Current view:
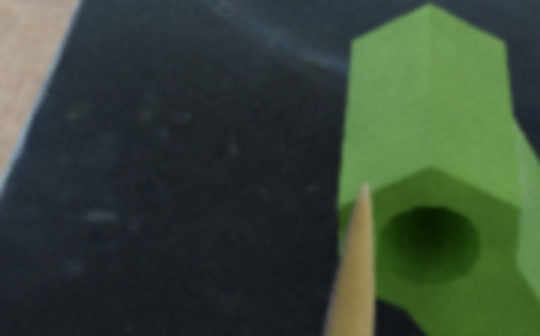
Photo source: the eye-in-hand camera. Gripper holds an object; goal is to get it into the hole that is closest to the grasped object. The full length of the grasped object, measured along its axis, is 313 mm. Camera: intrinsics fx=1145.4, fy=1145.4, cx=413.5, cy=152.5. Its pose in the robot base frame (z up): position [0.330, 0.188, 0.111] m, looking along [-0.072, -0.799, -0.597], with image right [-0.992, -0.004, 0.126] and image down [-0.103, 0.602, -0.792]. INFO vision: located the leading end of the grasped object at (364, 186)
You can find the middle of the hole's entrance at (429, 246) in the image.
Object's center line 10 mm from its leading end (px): (356, 271)
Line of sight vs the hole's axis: 41.7°
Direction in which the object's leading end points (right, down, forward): [0.03, -0.65, 0.76]
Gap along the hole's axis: 1.4 mm
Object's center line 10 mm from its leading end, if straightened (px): (360, 265)
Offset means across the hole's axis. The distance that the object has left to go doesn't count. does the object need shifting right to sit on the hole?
yes
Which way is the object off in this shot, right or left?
It's off to the left.
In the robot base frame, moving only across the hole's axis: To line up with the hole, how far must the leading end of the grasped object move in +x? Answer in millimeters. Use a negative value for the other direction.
-6.6
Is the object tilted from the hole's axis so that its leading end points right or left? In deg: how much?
1.5° right
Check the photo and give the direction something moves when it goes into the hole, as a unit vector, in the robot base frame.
[0.00, -1.00, 0.00]
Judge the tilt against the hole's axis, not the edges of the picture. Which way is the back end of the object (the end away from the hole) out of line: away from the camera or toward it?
Away from the camera
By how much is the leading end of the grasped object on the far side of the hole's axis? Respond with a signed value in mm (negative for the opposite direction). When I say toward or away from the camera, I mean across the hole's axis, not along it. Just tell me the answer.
-8.0
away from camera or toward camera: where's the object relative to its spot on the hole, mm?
toward camera, 8.0 mm
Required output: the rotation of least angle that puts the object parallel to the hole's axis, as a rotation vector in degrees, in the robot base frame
[4, 0, 1]
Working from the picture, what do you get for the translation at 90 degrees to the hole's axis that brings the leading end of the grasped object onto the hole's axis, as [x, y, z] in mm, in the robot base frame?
[-6.6, 0.0, -7.4]
